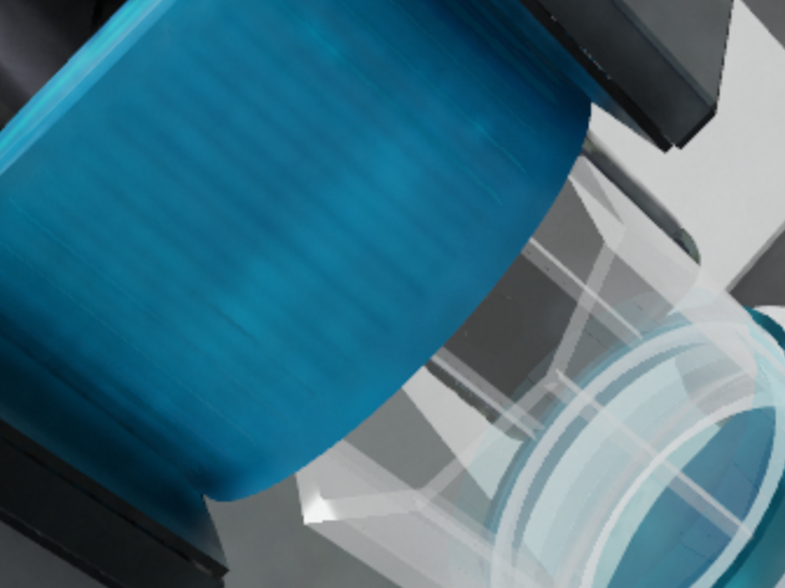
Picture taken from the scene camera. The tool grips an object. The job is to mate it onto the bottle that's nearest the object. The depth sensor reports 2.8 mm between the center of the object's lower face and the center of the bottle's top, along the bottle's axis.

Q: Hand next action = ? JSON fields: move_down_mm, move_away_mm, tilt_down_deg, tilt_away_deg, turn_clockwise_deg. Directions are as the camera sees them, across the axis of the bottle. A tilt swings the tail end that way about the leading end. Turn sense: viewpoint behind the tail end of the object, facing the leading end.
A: {"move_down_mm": 0.4, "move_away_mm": -3.5, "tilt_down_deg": 2, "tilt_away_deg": -11, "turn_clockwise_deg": 0}
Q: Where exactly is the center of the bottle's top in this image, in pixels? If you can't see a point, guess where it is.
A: (448, 331)
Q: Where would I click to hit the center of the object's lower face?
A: (396, 280)
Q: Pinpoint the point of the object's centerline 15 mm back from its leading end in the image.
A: (189, 101)
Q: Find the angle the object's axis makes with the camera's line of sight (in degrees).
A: 76
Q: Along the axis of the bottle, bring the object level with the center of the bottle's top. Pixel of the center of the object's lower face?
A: (431, 309)
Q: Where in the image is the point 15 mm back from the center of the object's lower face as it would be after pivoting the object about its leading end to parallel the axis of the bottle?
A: (191, 115)
